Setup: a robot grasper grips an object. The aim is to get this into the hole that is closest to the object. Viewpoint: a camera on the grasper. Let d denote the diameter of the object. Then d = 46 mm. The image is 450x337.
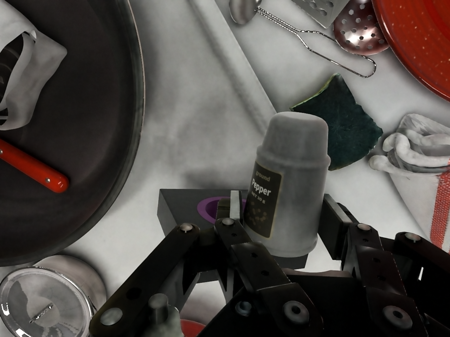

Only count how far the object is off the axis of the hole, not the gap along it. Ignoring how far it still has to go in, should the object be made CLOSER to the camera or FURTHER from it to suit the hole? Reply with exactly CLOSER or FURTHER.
FURTHER

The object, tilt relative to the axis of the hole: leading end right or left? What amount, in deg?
2° right

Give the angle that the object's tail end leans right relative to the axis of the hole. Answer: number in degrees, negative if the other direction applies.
-2

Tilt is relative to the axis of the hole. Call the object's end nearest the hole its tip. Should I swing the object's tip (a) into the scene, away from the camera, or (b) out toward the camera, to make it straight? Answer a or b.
b

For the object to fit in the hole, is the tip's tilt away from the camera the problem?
Yes

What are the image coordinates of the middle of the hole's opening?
(237, 212)

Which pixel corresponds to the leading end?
(277, 231)

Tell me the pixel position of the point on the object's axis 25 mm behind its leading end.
(284, 195)

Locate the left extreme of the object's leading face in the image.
(240, 224)

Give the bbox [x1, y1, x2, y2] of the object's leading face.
[239, 211, 316, 257]

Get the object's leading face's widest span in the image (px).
79

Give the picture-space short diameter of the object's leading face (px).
43

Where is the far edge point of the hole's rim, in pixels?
(241, 201)

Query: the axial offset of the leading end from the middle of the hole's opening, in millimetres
6

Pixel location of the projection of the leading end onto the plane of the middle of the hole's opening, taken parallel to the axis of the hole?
(275, 240)

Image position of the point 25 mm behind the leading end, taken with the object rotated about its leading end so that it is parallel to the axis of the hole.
(286, 193)
